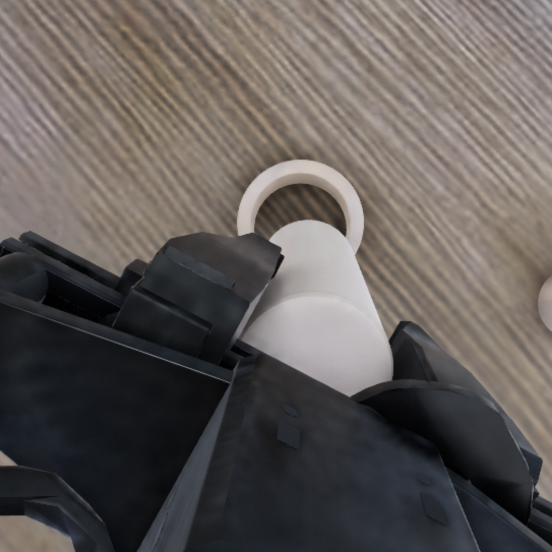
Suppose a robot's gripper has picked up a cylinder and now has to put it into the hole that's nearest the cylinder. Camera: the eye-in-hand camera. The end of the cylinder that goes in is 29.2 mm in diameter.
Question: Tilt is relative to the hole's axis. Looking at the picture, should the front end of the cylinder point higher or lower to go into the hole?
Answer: lower
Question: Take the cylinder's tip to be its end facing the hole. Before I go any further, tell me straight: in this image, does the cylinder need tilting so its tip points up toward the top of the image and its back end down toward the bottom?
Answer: No
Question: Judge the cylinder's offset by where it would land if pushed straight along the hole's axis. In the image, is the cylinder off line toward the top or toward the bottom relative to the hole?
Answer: Toward the bottom
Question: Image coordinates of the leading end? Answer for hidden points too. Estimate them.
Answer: [308, 266]
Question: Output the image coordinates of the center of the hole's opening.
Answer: [300, 221]
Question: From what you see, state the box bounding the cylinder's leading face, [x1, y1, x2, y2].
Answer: [261, 220, 355, 311]
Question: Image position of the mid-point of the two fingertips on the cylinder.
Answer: [310, 338]
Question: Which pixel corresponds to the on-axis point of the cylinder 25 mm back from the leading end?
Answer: [309, 285]
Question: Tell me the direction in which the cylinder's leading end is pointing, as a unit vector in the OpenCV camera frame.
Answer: [0.04, -0.26, 0.97]
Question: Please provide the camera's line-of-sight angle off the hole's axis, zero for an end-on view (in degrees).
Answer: 10
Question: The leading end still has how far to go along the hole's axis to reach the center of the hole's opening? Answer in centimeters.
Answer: Can't tell exactly when looking along the axis: roughly 0.10 to 2.30 cm. A look from the side would help.
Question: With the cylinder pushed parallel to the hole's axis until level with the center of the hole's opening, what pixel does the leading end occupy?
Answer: [307, 268]
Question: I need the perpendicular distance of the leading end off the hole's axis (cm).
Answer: 1.53
